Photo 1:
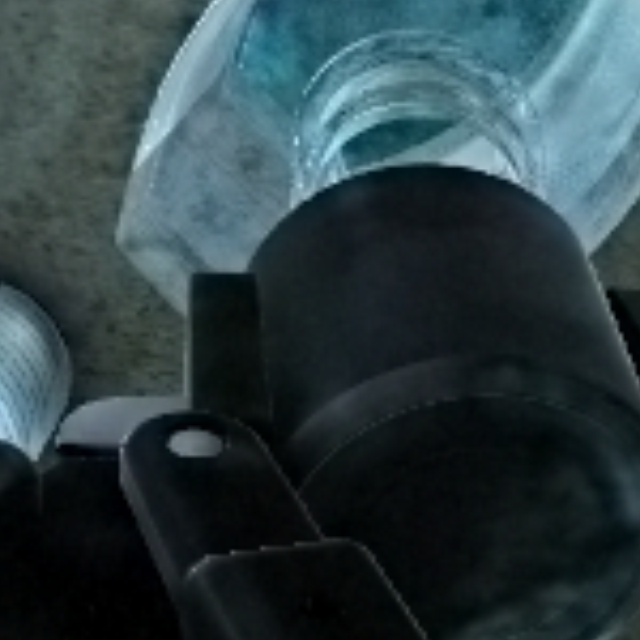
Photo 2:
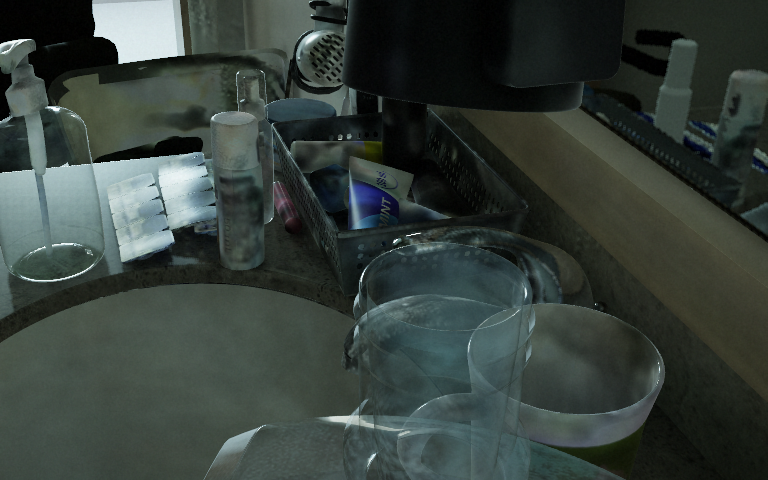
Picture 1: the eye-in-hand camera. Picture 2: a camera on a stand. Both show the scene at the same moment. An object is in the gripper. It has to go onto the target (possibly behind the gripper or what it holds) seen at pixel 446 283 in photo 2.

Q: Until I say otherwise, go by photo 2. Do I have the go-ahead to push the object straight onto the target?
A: Not yet. Tilt the object's rear end 3° to the left and 12° toward the viewer, pivoting on its leading end. Then guide it straight on.
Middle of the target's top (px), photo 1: (417, 227)
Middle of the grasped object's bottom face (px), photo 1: (417, 325)
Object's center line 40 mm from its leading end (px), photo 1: (468, 538)
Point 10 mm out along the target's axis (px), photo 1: (417, 248)
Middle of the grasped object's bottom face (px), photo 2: (458, 94)
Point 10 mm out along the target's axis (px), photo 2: (448, 238)
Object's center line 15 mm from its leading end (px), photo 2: (467, 6)
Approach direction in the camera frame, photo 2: [-0.02, 0.88, 0.48]
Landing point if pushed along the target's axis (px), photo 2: (446, 282)
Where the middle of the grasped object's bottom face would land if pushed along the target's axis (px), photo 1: (418, 228)
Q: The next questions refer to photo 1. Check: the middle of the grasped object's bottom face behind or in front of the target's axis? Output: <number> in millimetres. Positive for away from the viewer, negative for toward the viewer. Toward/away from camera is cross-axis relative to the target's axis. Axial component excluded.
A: 0.2
